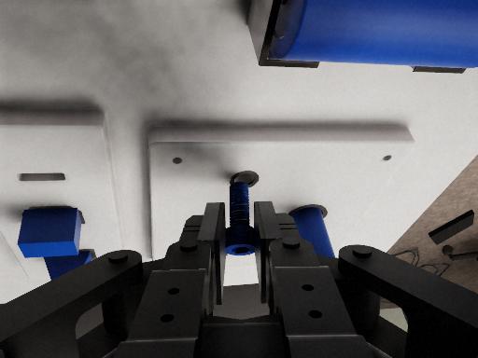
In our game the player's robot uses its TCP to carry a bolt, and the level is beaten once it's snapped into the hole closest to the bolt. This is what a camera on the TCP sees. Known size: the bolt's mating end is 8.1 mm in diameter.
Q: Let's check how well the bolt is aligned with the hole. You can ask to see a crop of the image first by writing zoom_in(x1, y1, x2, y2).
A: zoom_in(160, 150, 280, 270)
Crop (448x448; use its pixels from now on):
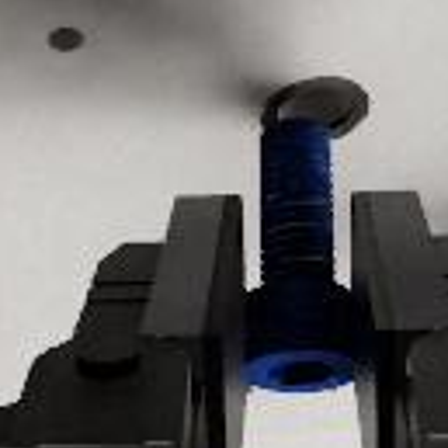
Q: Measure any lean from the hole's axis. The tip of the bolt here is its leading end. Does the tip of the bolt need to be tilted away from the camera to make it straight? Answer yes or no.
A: yes
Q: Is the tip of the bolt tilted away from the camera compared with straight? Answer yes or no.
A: no
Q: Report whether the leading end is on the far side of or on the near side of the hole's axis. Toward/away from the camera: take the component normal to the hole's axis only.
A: near side
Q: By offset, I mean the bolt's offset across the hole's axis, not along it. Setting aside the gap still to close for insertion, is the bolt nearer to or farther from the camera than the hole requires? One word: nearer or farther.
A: nearer
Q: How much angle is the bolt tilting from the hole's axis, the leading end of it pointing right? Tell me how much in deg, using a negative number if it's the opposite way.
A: 8
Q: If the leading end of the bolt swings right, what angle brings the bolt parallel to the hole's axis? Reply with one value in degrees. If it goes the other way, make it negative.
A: -8
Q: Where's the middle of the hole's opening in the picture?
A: (315, 112)
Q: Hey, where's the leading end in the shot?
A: (294, 133)
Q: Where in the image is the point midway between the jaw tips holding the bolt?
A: (298, 308)
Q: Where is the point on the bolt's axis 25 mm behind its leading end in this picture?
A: (300, 342)
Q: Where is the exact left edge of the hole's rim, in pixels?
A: (277, 119)
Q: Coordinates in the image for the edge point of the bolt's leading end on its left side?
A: (258, 136)
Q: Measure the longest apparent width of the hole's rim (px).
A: 77 px
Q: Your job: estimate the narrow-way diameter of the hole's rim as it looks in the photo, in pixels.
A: 45 px
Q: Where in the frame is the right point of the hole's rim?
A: (353, 104)
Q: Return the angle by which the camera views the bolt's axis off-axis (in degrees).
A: 60°
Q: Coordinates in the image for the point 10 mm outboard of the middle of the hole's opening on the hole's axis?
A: (329, 183)
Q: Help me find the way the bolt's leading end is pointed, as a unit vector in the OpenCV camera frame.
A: [-0.02, -0.86, 0.51]
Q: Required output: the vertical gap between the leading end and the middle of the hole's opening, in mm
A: 4 mm
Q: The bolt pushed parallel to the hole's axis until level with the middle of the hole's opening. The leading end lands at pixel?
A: (290, 106)
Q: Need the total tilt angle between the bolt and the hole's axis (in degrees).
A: 9°
